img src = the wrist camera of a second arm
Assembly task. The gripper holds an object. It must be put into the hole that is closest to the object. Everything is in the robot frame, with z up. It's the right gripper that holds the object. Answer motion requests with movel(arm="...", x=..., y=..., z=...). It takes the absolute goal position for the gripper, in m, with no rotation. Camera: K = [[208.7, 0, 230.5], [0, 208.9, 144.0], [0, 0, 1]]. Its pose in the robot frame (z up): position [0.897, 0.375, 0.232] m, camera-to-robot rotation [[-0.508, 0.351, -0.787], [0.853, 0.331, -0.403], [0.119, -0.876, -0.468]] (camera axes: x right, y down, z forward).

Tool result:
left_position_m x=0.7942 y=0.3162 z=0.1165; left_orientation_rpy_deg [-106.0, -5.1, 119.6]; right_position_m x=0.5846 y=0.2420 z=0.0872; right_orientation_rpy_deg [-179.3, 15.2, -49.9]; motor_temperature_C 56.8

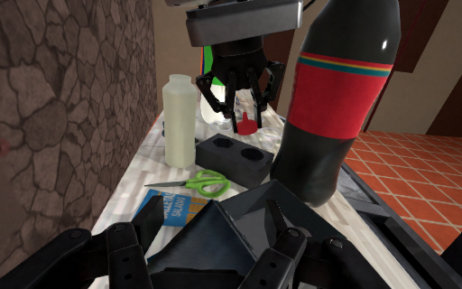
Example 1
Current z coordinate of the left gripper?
0.1165
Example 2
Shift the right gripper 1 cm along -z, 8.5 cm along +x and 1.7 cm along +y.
movel(arm="right", x=0.6696, y=0.2590, z=0.0772)
